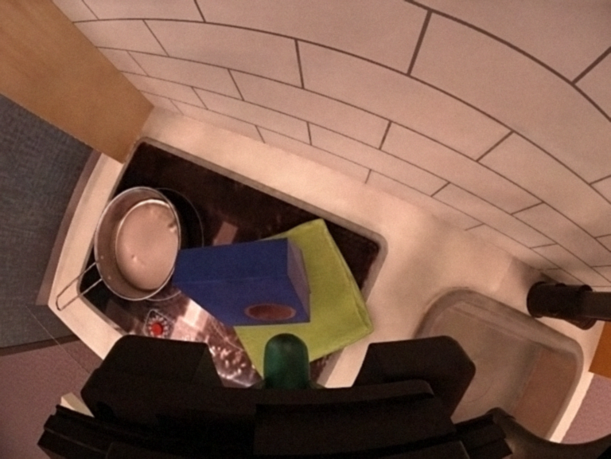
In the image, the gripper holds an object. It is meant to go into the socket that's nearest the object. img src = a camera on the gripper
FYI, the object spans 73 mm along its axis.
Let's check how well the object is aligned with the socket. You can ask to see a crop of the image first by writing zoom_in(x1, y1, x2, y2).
zoom_in(200, 290, 330, 420)
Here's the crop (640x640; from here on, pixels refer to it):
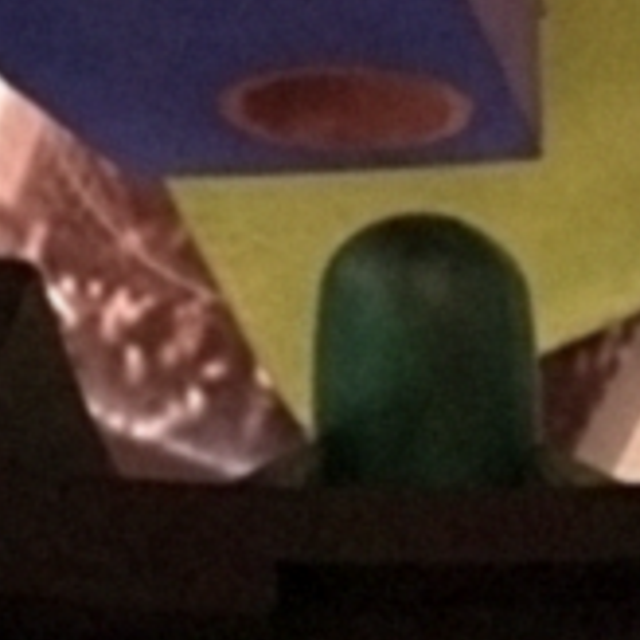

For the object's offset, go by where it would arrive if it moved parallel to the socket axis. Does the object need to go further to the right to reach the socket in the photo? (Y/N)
N

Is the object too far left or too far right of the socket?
right

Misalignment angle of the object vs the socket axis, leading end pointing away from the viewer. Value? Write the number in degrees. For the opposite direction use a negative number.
+1

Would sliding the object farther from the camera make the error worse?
No
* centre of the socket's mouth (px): (345, 112)
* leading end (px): (422, 215)
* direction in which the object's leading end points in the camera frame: [-0.02, -0.81, 0.59]
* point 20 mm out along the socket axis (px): (343, 265)
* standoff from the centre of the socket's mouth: 14.3 mm
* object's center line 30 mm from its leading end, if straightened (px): (425, 460)
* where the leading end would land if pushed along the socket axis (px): (421, 105)
